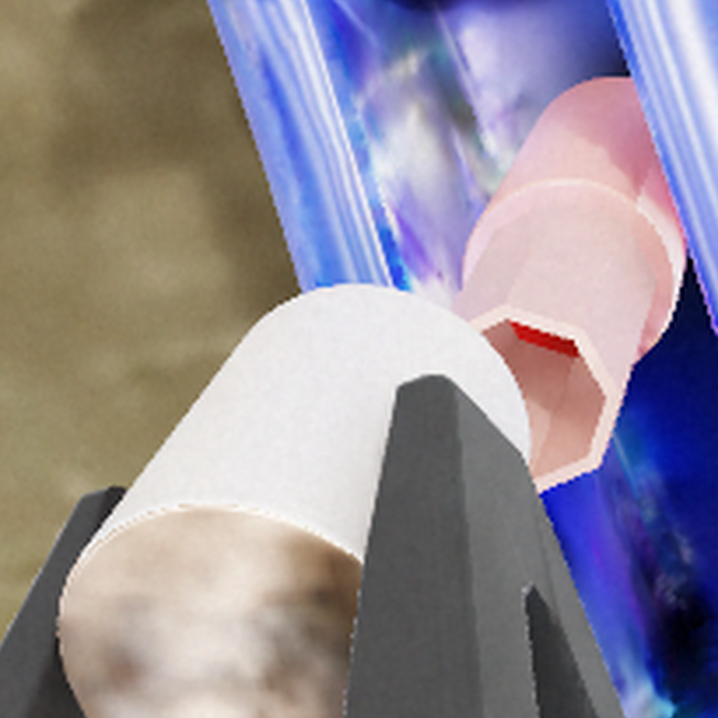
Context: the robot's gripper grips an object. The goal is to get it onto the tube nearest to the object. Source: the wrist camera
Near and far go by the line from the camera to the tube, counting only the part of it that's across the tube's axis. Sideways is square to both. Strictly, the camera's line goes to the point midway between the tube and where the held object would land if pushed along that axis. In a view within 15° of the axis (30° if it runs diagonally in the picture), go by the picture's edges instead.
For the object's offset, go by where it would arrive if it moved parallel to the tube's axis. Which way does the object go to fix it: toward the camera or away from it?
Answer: Away from the camera, 8 mm.
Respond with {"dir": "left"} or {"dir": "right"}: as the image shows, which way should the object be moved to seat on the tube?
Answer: {"dir": "right"}
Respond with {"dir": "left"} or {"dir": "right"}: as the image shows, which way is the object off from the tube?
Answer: {"dir": "left"}
